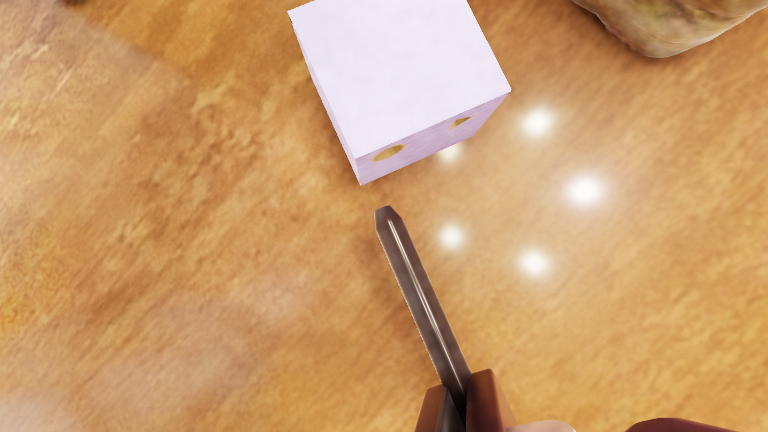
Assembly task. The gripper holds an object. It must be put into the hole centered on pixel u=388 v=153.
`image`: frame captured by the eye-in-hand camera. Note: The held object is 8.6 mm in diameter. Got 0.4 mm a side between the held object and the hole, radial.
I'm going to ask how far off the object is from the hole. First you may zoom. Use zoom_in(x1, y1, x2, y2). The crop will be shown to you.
zoom_in(230, 100, 470, 340)
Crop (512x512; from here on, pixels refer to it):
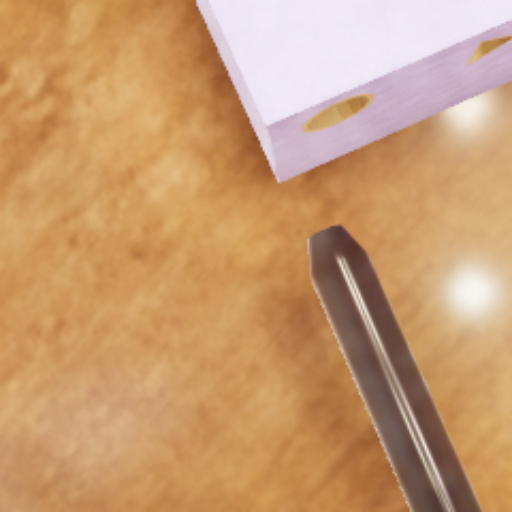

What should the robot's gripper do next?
Tilt the object's rear end 4° away from the viewer, pivoting on its leading end. Shift the object 8.8 mm to the right. Then guide it straight in.

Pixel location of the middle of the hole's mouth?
(338, 113)

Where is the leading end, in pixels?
(324, 232)

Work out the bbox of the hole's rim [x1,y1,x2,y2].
[307, 96, 369, 129]

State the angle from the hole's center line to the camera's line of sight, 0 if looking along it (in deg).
76°

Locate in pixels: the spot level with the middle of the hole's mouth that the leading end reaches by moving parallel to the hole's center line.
(281, 139)
